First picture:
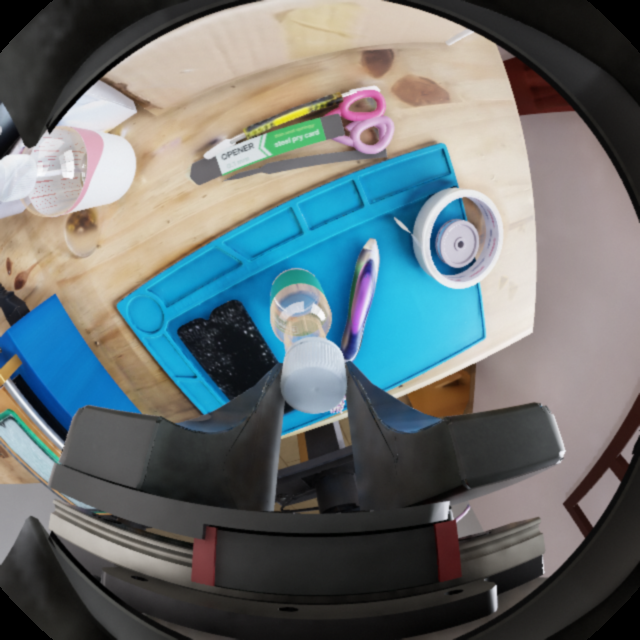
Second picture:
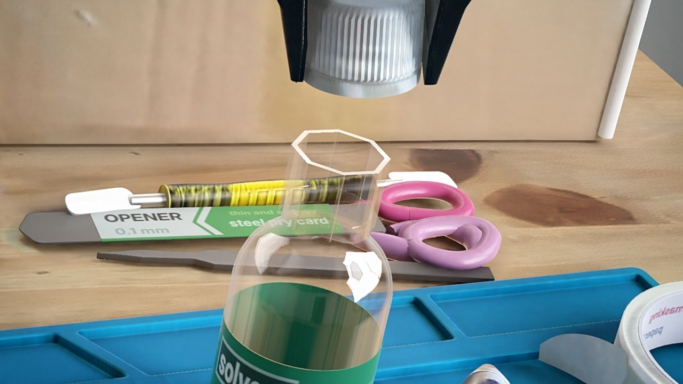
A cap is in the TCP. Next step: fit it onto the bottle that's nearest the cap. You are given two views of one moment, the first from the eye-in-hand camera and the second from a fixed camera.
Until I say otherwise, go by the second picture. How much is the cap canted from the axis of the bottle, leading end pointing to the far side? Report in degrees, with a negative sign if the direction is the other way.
-0.3
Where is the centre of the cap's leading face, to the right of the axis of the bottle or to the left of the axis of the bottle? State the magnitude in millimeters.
1 mm right
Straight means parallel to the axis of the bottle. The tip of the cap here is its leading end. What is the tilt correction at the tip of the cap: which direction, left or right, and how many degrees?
Left, 8.2°
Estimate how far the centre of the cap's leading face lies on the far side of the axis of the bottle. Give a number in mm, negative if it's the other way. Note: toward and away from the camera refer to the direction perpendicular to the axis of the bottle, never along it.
5
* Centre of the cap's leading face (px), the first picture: x=314, y=362
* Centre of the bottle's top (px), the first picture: x=307, y=349
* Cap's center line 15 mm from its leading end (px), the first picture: x=313, y=380
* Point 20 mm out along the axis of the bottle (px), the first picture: x=311, y=369
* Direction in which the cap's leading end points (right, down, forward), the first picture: [-0.01, -0.43, 0.90]
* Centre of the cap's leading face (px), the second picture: x=359, y=73
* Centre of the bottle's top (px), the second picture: x=341, y=151
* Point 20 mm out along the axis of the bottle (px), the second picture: x=355, y=83
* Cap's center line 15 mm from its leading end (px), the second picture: x=363, y=20
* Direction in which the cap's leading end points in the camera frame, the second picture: [-0.05, 0.89, 0.45]
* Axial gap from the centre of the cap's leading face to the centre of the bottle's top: 21 mm
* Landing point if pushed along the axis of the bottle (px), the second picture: x=344, y=143
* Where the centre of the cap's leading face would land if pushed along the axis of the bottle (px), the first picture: x=309, y=342
